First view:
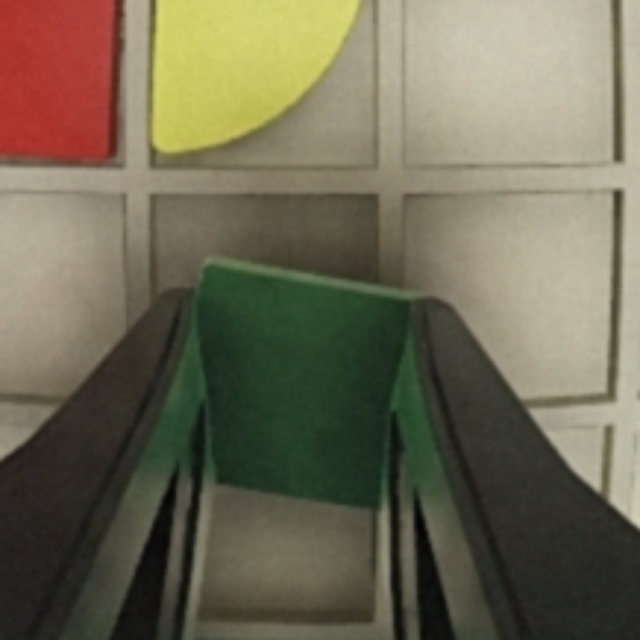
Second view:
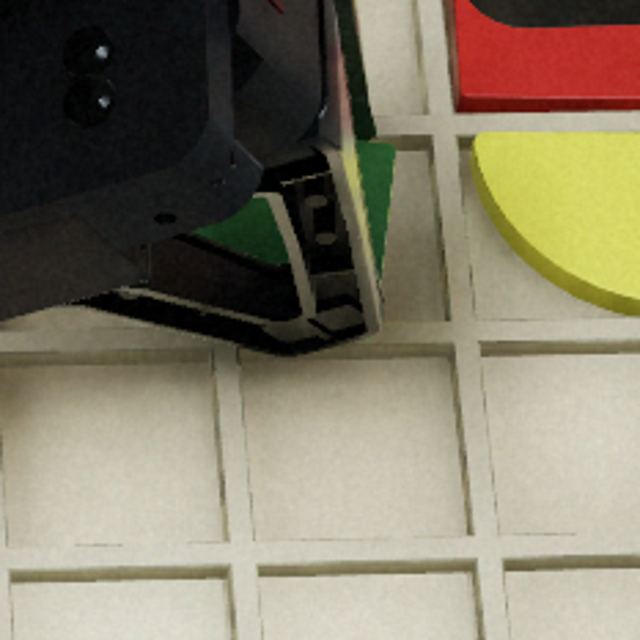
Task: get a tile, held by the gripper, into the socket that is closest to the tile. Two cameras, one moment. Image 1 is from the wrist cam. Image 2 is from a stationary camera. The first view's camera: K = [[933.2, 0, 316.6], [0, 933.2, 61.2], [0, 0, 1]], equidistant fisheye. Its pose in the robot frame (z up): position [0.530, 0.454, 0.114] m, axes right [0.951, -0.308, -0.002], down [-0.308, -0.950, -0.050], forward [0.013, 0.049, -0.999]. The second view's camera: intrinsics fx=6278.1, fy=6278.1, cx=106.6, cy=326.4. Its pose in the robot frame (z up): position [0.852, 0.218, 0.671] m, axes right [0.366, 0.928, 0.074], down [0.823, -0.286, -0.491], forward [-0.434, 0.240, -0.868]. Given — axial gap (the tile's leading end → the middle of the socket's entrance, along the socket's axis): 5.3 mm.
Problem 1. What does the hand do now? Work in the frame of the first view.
Roll the tile 11 degrees counterclockwise, as seen from its tail end. Move the tile 4.3 mm left and 7.4 mm toward the top of the picture. Then push it straight in.
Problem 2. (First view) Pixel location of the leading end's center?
(299,380)
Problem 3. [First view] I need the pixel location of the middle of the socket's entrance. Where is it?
(263,307)
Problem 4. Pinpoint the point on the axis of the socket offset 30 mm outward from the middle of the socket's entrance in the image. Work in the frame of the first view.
(243,380)
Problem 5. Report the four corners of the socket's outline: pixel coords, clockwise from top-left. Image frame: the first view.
(150,194), (377,195), (376,413), (155,410)
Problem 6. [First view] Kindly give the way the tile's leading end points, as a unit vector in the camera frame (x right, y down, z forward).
[0.00, 0.02, 1.00]
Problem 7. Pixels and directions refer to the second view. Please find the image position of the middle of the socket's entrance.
(334,229)
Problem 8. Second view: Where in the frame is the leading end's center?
(281,239)
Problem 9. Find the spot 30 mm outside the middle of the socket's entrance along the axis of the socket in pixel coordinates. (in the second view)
(360,102)
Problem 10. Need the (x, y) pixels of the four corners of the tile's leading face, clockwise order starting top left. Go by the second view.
(191,138), (394,164), (373,341), (167,315)
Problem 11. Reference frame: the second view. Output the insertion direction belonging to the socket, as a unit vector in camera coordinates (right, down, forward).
[-0.07, 0.49, 0.87]
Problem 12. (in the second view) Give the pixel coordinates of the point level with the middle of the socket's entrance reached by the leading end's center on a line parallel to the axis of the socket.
(277,260)
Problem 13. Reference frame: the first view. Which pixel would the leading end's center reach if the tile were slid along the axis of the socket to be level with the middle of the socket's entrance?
(300,367)
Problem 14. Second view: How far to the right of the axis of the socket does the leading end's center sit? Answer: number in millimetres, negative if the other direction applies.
-6.1
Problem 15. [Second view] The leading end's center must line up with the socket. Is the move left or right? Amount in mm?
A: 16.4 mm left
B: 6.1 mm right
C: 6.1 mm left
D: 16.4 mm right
B
